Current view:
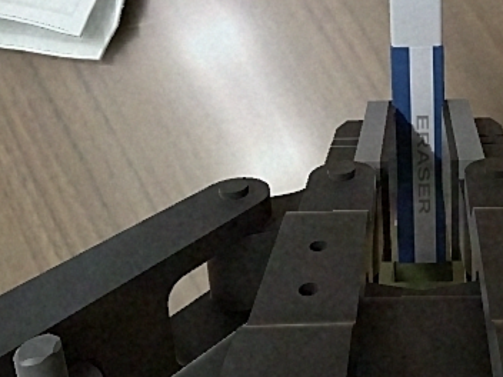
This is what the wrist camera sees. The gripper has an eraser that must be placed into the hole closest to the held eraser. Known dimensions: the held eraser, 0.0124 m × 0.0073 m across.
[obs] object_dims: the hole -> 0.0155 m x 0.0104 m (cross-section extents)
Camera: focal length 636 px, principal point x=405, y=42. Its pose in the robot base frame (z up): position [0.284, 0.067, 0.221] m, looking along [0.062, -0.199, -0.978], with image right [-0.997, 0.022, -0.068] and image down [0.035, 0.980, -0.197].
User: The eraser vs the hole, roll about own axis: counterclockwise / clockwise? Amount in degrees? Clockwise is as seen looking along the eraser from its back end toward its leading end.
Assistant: counterclockwise, 3°

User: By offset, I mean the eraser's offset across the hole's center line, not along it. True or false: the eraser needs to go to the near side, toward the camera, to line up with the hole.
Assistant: True

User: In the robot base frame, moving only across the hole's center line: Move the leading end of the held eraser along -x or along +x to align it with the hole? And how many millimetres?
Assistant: -x, 0.2 mm

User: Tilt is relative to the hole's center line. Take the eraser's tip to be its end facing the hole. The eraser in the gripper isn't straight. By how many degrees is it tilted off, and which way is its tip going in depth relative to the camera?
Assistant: 7°, tip away from the camera

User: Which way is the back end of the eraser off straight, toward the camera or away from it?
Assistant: Toward the camera, by 7°.

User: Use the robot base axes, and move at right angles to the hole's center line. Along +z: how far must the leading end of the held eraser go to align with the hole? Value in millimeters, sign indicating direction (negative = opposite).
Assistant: 4.5

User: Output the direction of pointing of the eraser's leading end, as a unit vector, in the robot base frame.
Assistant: [0.02, 0.89, -0.46]

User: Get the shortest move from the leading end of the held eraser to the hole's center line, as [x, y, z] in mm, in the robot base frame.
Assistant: [-0.2, 1.7, 4.5]

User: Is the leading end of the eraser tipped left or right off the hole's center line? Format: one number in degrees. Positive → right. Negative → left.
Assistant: -1

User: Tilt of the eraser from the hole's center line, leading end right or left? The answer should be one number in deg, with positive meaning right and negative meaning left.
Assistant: -1

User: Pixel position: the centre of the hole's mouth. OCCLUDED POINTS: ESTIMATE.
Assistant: x=422, y=271

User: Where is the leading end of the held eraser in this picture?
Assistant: x=421, y=255

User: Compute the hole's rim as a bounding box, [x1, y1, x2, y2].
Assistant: [390, 260, 453, 282]

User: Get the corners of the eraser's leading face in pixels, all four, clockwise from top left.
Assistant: x=398, y=247, x=444, y=246, x=446, y=263, x=397, y=264

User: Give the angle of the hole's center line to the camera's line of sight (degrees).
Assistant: 61°

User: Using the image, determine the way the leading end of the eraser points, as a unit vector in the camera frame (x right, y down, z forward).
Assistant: [0.03, 0.96, 0.27]

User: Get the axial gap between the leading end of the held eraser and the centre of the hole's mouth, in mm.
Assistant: 1.8 mm

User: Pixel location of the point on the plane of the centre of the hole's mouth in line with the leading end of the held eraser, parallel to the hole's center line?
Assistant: x=422, y=261

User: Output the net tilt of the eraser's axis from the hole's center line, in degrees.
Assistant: 7°
